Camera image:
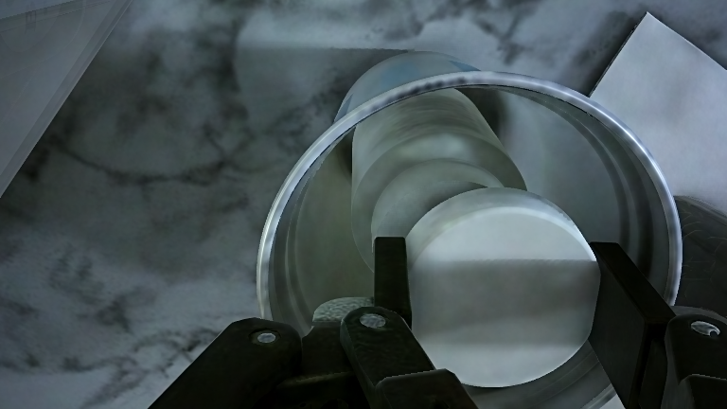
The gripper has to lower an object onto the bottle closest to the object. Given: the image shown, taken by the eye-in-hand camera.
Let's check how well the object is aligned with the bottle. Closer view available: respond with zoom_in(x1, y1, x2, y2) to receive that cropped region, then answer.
zoom_in(310, 69, 650, 409)
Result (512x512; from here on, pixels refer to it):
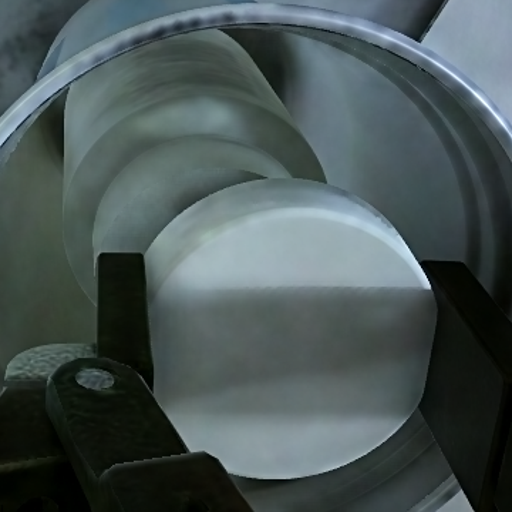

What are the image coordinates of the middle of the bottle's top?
(211, 278)

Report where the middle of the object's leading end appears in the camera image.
(272, 313)

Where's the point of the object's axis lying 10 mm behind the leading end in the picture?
(283, 343)

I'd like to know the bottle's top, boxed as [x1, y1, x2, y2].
[94, 167, 329, 379]

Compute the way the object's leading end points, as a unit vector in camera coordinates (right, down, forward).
[0.00, -0.37, 0.93]

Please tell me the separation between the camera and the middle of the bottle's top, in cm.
18.2 cm

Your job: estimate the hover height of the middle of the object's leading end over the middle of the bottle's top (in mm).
13.1

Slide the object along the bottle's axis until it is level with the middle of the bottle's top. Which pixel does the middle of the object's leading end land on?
(258, 277)
